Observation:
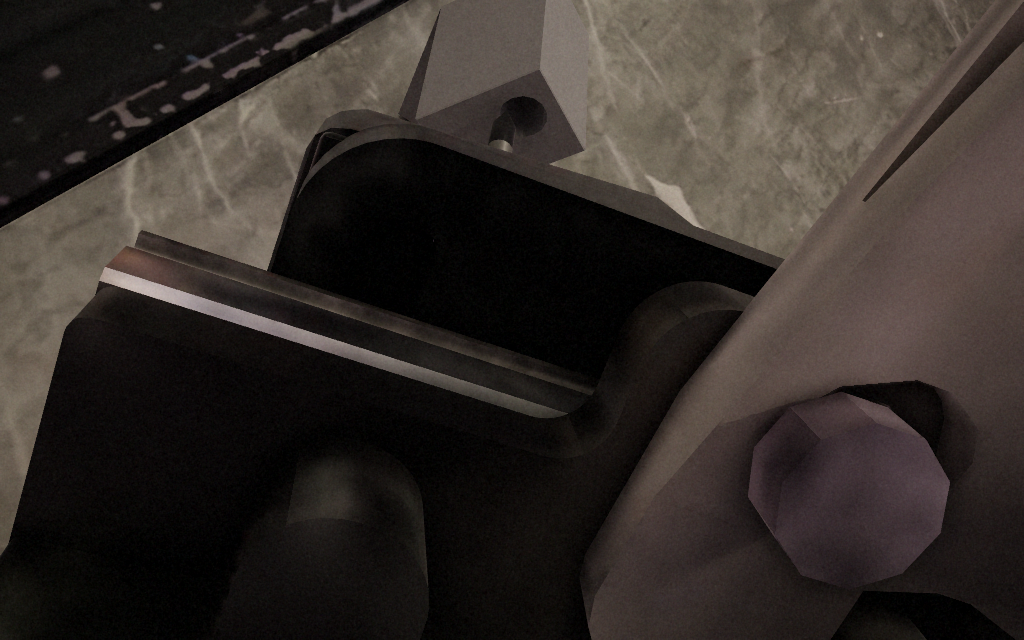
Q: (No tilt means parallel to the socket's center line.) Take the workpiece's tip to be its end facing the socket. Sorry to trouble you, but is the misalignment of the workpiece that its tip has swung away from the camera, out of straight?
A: No
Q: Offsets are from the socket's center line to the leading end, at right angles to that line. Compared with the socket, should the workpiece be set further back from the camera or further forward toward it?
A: Further back
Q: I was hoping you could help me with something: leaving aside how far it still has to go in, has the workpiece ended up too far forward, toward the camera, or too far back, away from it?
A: forward
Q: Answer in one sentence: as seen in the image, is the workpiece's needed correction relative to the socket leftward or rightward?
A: Its needed correction is rightward.
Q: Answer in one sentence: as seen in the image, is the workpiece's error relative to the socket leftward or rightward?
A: Its error is leftward.
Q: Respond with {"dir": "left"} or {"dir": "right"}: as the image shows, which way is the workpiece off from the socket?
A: {"dir": "left"}
